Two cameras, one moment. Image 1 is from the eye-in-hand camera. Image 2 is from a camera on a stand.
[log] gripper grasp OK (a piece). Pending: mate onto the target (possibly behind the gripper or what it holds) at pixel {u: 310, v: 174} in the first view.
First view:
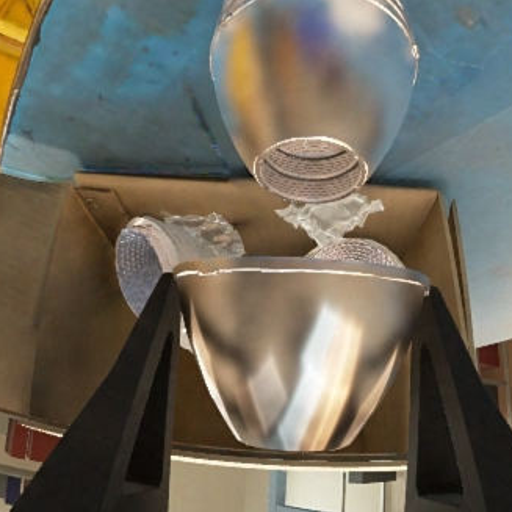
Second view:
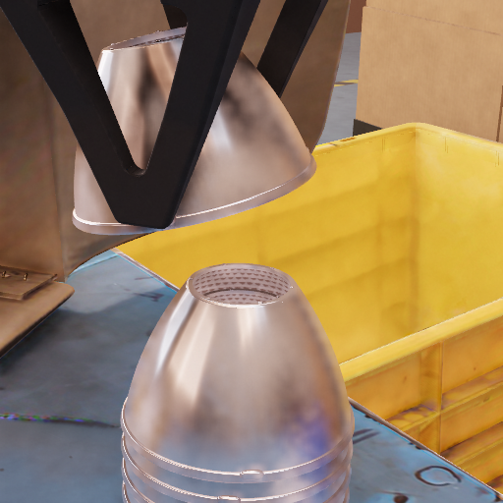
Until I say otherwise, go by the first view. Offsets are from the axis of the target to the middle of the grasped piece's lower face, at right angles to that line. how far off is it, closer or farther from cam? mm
farther, 15.0 mm
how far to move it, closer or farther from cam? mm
closer, 15.0 mm
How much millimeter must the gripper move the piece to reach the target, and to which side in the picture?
1.6 mm to the right
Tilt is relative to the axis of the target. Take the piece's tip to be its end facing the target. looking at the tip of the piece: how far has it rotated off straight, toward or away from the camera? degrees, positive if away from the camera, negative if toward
-14°
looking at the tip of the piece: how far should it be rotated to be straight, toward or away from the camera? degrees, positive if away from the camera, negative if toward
+14°
